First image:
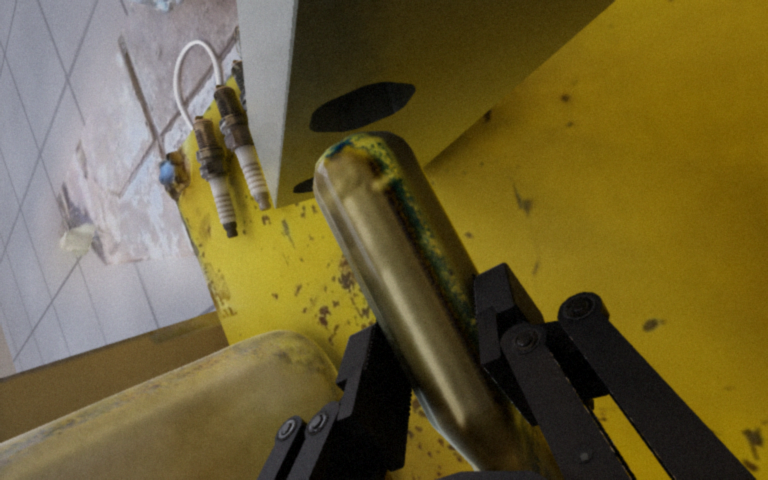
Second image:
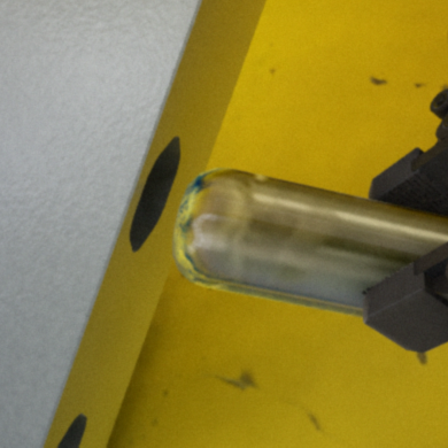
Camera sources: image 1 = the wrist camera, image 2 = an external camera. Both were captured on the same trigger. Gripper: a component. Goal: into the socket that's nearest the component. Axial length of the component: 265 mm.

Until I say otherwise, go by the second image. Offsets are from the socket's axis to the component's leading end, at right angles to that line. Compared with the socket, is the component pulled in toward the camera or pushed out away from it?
Pulled in
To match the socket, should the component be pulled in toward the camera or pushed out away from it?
Pushed out
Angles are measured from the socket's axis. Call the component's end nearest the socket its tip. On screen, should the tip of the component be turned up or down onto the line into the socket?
up
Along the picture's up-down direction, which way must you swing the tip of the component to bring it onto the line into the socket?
Upward
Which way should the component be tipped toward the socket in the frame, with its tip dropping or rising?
rising
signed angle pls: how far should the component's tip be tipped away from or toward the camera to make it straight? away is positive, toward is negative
+6°
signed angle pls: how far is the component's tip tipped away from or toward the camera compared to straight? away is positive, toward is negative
-6°
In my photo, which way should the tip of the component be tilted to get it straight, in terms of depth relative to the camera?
Away from the camera
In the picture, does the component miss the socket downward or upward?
It misses downward in the picture.
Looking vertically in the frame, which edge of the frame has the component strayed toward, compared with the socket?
The bottom edge
